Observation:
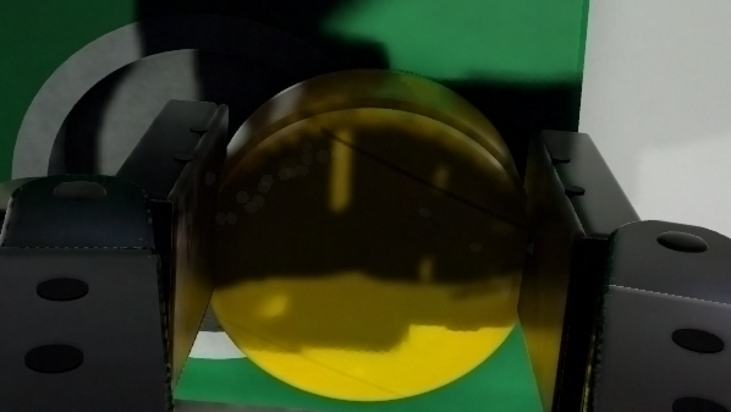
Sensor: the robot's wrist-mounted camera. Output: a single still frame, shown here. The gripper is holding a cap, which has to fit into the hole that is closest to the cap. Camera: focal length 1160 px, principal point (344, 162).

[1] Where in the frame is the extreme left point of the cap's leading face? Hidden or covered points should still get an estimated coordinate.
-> (213, 196)
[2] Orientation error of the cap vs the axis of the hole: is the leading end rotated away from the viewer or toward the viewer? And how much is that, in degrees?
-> 1 deg toward
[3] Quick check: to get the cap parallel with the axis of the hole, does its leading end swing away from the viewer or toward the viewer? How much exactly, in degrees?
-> 1 deg away
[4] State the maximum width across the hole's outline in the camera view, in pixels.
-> 322
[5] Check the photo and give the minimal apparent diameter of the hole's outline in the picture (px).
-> 280
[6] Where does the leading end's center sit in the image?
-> (366, 210)
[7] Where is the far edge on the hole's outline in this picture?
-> (200, 331)
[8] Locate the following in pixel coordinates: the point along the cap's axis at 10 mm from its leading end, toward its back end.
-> (367, 251)
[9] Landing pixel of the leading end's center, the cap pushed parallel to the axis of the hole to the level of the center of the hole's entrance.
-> (366, 208)
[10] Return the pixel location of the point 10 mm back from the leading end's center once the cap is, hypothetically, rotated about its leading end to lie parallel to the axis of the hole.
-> (368, 250)
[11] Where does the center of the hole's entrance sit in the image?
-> (208, 199)
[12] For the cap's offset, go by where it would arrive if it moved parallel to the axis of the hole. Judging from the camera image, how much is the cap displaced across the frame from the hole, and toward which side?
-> 20.6 mm toward the right
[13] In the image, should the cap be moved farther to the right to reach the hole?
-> No
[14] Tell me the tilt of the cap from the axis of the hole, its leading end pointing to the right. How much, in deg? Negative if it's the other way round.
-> 0
